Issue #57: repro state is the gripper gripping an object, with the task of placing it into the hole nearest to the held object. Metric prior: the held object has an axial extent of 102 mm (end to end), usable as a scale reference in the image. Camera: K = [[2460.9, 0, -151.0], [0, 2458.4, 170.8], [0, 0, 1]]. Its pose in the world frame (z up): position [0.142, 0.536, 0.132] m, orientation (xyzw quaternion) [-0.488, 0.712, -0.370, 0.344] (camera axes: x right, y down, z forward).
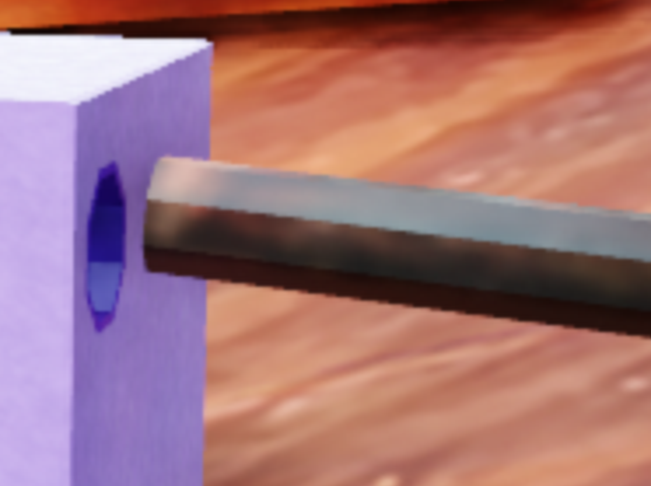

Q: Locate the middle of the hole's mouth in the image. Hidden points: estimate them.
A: (106, 246)

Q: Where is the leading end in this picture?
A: (154, 213)

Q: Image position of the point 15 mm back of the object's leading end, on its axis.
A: (389, 242)

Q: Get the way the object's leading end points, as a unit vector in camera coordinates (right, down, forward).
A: [-0.95, -0.12, 0.30]

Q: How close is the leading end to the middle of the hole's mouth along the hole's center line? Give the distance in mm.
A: 3.5 mm

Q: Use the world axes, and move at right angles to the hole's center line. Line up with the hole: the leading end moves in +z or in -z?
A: -z

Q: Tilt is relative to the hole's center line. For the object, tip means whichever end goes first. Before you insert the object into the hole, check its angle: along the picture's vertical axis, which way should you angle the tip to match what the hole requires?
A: Down

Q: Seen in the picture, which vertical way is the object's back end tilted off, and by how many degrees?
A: Down, 4°

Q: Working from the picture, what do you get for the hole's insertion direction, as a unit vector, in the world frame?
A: [0.57, 0.82, 0.00]

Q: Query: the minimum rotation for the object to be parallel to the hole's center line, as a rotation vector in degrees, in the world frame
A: [-4, 3, 0]

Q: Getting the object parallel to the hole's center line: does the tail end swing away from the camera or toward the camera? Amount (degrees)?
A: 2 degrees toward

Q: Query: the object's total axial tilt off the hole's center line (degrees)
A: 4
